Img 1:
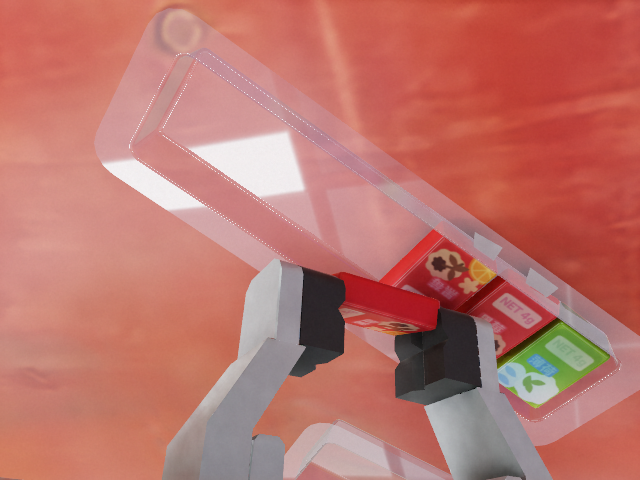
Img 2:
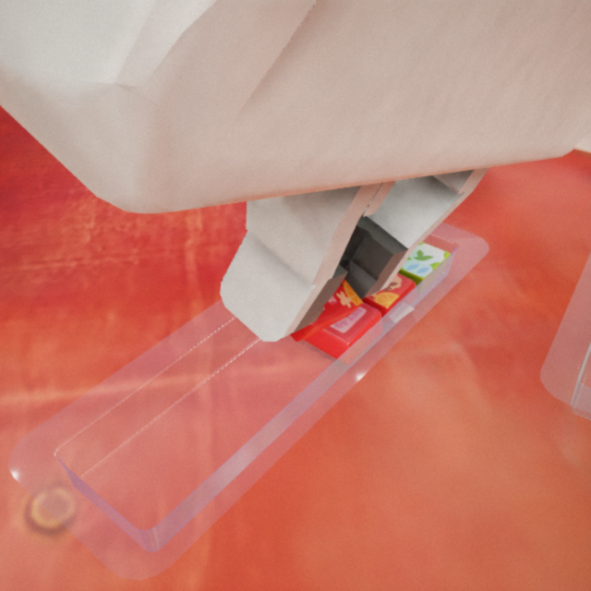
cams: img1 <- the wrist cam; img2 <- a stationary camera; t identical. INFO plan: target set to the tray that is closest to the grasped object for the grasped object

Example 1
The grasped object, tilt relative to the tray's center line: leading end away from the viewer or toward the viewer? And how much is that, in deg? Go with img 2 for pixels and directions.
3° away

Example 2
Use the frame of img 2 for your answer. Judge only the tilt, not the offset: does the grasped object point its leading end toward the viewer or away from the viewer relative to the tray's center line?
away

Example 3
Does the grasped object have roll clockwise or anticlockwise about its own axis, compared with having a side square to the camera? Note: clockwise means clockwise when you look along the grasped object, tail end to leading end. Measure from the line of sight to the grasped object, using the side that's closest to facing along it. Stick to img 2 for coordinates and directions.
clockwise

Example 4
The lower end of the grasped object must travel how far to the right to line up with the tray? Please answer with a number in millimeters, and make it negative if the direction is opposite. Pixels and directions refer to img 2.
-1.8

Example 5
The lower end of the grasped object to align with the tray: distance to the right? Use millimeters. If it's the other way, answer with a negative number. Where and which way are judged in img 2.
-1.8

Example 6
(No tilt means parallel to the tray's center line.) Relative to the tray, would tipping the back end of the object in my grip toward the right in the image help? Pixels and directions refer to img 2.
No

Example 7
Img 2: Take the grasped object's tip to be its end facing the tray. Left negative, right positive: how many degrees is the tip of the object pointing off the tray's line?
-37°

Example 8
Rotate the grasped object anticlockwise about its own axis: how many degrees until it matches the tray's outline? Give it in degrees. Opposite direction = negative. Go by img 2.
1
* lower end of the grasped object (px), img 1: (372, 290)
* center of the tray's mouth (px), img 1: (379, 260)
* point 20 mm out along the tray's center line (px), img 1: (366, 315)
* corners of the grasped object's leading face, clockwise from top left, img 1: (305, 281), (341, 269), (442, 299), (398, 308)
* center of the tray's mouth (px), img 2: (294, 329)
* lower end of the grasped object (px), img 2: (302, 303)
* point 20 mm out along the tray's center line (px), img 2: (295, 265)
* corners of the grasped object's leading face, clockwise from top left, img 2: (251, 285), (308, 267), (347, 318), (295, 344)
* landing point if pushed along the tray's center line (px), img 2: (301, 330)
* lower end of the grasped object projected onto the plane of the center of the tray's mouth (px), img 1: (378, 266)

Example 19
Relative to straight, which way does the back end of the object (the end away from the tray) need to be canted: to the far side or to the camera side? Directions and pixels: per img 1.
Camera side
